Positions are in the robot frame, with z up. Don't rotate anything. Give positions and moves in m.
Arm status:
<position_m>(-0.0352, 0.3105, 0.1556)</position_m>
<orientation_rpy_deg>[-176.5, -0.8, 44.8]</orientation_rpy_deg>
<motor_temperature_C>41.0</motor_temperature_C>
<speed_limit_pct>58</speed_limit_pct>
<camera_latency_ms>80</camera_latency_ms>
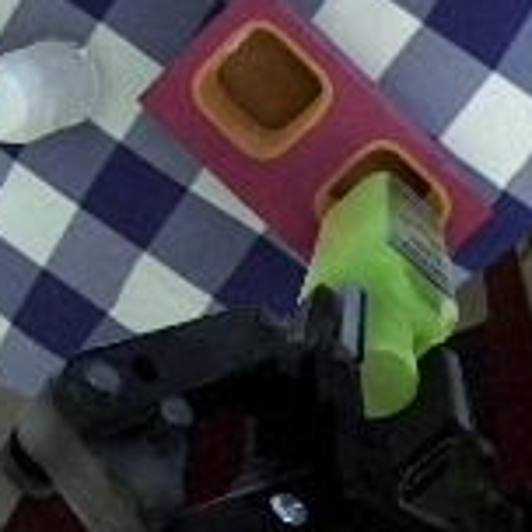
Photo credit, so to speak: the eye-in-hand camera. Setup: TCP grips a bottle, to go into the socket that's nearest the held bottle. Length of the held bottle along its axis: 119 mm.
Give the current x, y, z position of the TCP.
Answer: (-0.0352, 0.3105, 0.1556)
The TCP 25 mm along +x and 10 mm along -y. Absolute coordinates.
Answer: (-0.0102, 0.3005, 0.1556)
